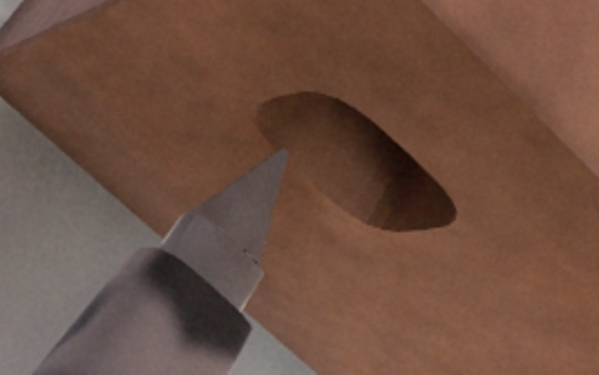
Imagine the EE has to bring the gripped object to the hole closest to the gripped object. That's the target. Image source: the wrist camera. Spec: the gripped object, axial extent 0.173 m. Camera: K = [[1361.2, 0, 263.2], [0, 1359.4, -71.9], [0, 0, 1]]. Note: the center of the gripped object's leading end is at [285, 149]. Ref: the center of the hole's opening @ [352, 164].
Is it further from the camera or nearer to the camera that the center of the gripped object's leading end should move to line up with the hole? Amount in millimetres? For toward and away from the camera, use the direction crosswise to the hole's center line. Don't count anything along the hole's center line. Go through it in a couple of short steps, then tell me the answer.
Leading end at [285, 149], hole at [352, 164]
Gap along the axis ≈ 1.1 mm
Pushed straight in, it lands at [291, 140]
Its miss has a component of 11.9 px further from the camera
Scale that way ≈ 4.69 px/mm
Offset = 11.9 / 4.69 = 2.5 mm
So: Nearer, 2.5 mm

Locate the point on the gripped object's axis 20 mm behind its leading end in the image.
[166, 329]

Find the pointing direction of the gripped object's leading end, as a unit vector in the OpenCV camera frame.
[0.52, -0.68, 0.51]

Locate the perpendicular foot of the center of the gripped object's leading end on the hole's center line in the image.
[346, 174]
